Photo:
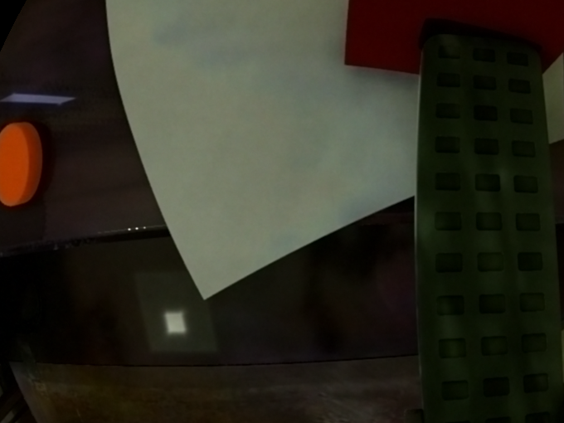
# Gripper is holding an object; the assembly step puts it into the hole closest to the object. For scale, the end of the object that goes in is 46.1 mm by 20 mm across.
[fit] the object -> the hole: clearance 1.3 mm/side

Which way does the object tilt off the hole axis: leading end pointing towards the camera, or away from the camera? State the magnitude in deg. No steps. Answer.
0°

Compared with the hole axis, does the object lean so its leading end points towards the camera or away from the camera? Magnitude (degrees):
0°

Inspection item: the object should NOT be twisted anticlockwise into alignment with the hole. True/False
True

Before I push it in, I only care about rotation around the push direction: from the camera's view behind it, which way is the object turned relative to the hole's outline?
Counterclockwise

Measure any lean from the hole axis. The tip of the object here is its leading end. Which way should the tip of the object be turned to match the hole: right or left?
Right

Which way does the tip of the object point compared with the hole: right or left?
Left

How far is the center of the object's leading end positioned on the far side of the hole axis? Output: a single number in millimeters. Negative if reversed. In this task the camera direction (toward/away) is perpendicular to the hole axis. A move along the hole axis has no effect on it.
0

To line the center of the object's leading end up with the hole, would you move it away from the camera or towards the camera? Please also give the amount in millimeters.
0 mm
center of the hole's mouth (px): (478, 45)
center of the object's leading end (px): (479, 49)
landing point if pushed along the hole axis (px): (479, 44)
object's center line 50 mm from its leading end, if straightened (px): (472, 158)
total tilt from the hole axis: 4°
